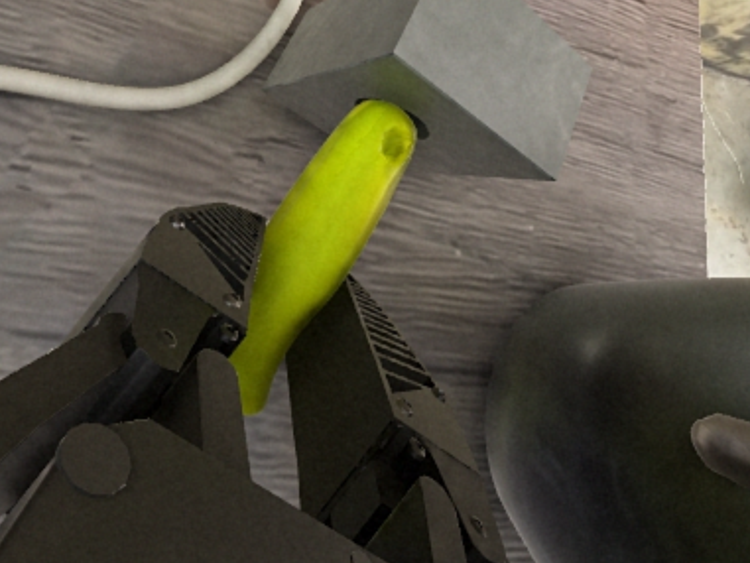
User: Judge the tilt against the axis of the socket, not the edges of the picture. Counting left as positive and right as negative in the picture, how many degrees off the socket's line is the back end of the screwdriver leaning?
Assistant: 7°
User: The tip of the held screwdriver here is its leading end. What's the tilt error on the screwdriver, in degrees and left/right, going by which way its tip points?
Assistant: 7° right
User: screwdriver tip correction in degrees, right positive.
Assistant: -7
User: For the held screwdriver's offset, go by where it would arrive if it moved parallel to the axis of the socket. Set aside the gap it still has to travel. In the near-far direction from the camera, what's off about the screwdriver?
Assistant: It's too near the camera.
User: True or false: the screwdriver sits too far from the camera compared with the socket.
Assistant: False
